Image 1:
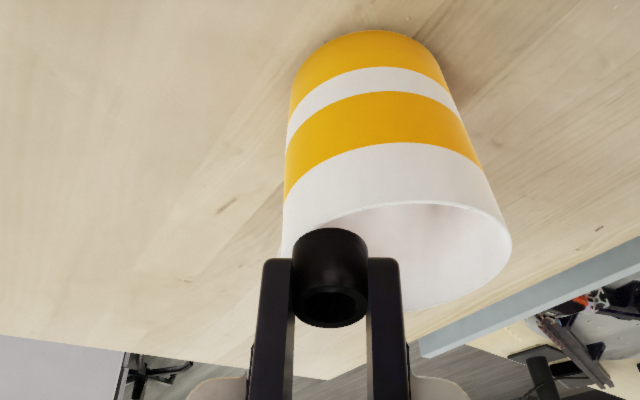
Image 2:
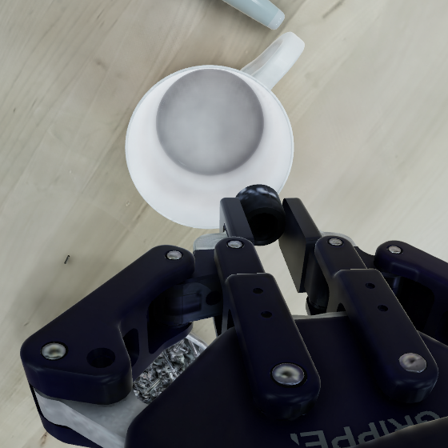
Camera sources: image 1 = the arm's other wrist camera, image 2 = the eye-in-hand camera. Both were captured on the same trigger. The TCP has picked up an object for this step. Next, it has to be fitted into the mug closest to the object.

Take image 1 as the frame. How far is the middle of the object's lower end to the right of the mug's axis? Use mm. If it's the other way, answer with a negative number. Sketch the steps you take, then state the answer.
Leading end at (330, 253), mug at (393, 269)
Gap along the axis ≈ 5.8 mm
Pushed straight in, it lands at (328, 235)
Its miss has a component of 59.8 px to the left
Scale that way ≈ 3.38 px/mm
Offset = 59.8 / 3.38 = 17.7 mm
Final answer: -17.7

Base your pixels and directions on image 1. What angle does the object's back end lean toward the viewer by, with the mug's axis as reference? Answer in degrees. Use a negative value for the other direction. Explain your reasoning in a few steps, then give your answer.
Leading end at (330, 253)
10 mm back along its center line: (330, 283)
If it were straight, that would be at (332, 287)
The difference has a component of 3.2 px toward the viewer
At about 1.82 px/mm, that's 3.2 / 1.82 = 1.8 mm
Its back end leans asin(1.8 / 10) = 10° that way, so its leading end points away from the viewer
Final answer: 10

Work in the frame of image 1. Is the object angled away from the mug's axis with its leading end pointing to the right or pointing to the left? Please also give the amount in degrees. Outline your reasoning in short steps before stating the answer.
Leading end at (330, 253)
10 mm back along its center line: (330, 283)
If it were straight, that would be at (332, 287)
The difference has a component of 1.6 px to the left
At about 3.93 px/mm, that's 1.6 / 3.93 = 0.4 mm
Its back end leans asin(0.4 / 10) = 2° that way, so its leading end points to the right
Final answer: 2° right

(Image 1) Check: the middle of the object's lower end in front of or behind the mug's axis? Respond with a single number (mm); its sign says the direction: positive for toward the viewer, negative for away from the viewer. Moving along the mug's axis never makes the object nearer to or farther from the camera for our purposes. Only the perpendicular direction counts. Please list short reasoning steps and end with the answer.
Image 1: leading end at (330, 253), mug at (393, 269)
Image 2: leading end at (256, 205), mug at (209, 151)
Let g be the gap along the axis, d the offset away from image 1's camera, and s the offset to the right in image 1
s ≈ -17.7 mm
In image 1 it looks -6.5 mm out along the axis: 0.89 g + 0.46 d + 0.03 s = -6.5
In image 2 it looks 22.0 mm out along the axis: 0.24 g - 0.96 d + 0.13 s = 22.0
Solving: g = 5.6 mm, d = -23.9 mm
Final answer: 23.9
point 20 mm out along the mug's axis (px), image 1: (404, 330)
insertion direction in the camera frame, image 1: [-0.05, -0.79, 0.61]
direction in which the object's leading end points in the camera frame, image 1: [0.02, -0.68, 0.74]
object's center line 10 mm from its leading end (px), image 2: (259, 217)
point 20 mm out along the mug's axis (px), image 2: (208, 163)
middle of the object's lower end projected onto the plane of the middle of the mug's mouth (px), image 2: (255, 200)

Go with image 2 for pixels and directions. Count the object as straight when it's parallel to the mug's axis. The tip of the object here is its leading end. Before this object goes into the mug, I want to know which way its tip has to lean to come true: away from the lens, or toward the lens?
Away from the lens

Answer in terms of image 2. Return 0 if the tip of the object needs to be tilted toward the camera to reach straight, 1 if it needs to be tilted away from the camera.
1
